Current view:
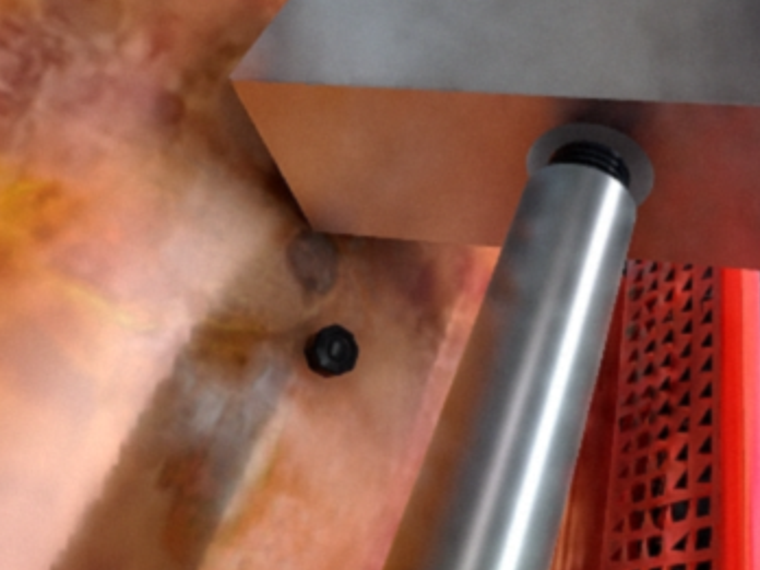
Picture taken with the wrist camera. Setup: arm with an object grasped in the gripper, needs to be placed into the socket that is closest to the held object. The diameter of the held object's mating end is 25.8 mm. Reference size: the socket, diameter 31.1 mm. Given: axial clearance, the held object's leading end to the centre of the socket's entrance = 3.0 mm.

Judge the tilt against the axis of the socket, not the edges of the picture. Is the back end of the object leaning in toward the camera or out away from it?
away
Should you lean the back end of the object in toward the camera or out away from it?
toward
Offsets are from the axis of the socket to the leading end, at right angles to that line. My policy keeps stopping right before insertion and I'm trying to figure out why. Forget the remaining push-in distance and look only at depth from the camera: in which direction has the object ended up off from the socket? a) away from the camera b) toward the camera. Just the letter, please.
b
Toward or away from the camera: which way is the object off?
Toward the camera
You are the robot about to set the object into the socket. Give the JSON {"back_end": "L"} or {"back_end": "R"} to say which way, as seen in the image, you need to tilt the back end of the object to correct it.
{"back_end": "R"}
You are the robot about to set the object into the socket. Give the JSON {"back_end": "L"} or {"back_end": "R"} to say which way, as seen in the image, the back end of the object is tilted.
{"back_end": "L"}
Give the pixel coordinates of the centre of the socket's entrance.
[589, 174]
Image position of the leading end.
[591, 167]
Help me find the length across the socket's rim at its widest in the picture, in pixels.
128 px
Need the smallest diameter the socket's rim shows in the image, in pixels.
93 px
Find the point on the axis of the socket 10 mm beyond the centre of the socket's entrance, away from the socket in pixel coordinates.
[582, 204]
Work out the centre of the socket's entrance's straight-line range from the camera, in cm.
16.4 cm
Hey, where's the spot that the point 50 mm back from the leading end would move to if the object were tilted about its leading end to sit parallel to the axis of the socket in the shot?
[550, 349]
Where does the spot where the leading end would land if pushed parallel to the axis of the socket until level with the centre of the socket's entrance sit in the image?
[592, 158]
